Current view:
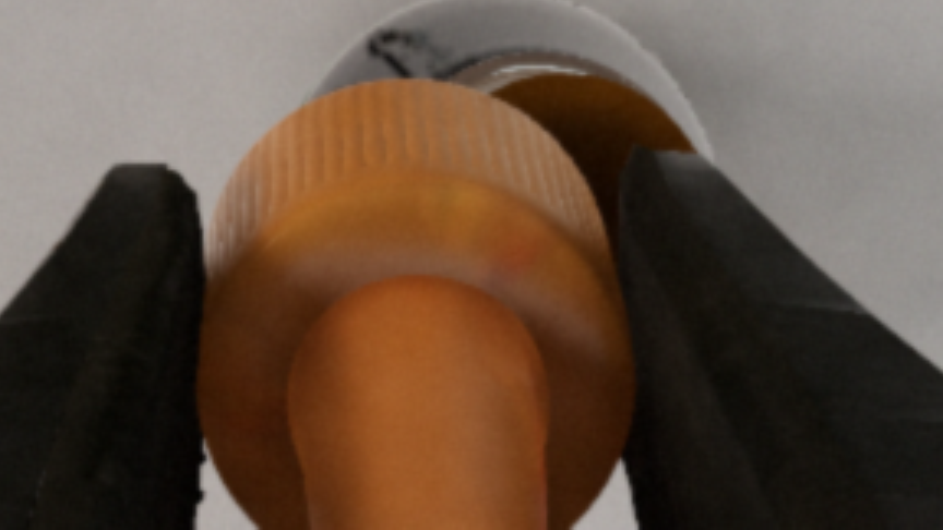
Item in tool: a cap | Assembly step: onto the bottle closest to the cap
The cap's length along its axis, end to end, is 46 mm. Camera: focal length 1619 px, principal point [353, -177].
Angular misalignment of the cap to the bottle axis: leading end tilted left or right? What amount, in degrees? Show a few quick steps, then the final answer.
Leading end at [405, 269]
30 mm back along its center line: [424, 476]
If it were straight, that would be at [420, 294]
The difference has a component of 4.3 px right
At about 16.64 px/mm, that's 4.3 / 16.64 = 0.3 mm
Its rear end leans asin(0.3 / 30) = 1° that way, so its leading end points left
So: 1 degree left
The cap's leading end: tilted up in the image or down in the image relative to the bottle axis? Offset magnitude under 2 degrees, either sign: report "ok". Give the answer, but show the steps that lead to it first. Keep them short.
Leading end at [405, 269]
30 mm back along its center line: [424, 476]
If it were straight, that would be at [420, 294]
The difference has a component of 185.5 px down in the image
At about 17.49 px/mm, that's 185.5 / 17.49 = 10.6 mm
Its rear end leans asin(10.6 / 30) = 21° that way, so its leading end points up in the image
So: up
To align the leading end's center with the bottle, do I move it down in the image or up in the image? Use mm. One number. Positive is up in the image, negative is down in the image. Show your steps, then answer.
Leading end at [405, 269], bottle at [568, 223]
Gap along the axis ≈ 8.7 mm
Pushed straight on, it lands at [401, 263]
Its miss has a component of 39.9 px down in the image
Scale that way ≈ 12.32 px/mm
Offset = 39.9 / 12.32 = 3.2 mm
So: +3.2
